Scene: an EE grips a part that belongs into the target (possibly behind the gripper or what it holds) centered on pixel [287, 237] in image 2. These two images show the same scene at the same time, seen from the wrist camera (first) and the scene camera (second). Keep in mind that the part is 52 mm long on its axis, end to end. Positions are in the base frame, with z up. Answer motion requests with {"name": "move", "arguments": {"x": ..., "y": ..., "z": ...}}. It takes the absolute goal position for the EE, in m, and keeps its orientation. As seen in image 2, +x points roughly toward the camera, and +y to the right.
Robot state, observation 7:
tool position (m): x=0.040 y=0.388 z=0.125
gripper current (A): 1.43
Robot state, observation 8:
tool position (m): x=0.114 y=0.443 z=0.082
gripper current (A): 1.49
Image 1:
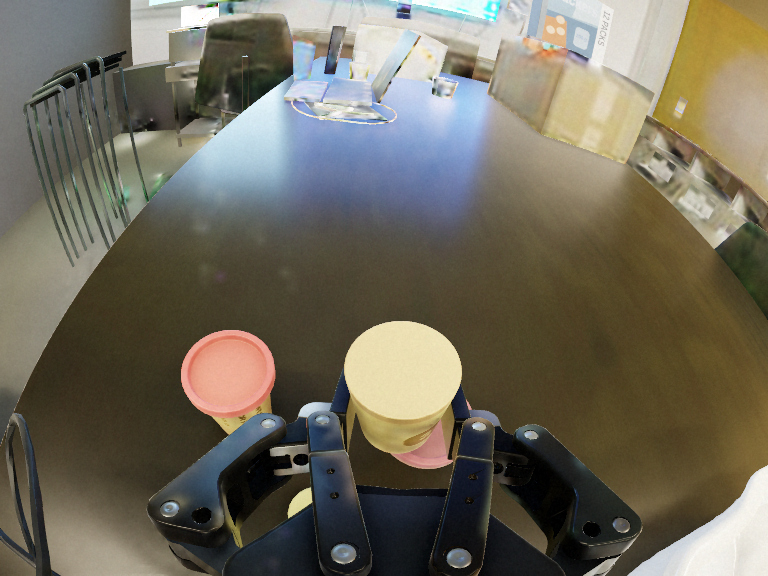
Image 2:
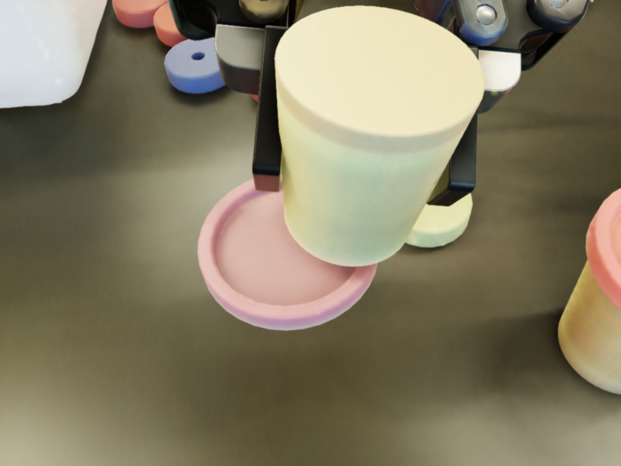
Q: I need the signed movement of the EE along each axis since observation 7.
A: x=0.074 y=0.055 z=-0.043
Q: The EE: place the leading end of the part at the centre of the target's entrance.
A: {"name": "move", "arguments": {"x": 0.119, "y": 0.425, "z": 0.078}}
